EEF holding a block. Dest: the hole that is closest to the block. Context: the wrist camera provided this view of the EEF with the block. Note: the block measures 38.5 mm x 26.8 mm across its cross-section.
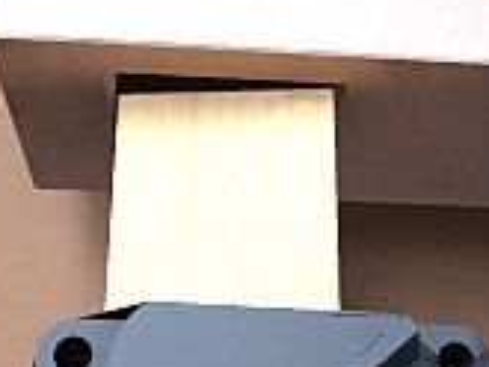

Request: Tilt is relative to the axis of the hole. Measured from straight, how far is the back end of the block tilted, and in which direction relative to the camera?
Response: 9°, toward the camera
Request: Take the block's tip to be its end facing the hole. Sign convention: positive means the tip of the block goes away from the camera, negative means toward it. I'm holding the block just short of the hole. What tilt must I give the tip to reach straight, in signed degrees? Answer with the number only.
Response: -9
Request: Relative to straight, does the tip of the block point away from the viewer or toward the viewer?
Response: away
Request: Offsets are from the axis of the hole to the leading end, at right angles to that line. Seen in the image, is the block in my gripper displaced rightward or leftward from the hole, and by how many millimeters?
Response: Rightward, 1.8 mm
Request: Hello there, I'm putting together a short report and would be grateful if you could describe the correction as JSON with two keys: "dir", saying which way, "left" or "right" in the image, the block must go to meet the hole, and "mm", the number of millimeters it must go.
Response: {"dir": "left", "mm": 1.8}
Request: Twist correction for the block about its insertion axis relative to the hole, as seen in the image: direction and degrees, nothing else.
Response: clockwise 7°
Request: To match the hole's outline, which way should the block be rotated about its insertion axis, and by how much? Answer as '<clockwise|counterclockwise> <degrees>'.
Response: clockwise 7
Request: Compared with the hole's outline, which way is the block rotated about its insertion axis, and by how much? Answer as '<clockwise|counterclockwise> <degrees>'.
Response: counterclockwise 7
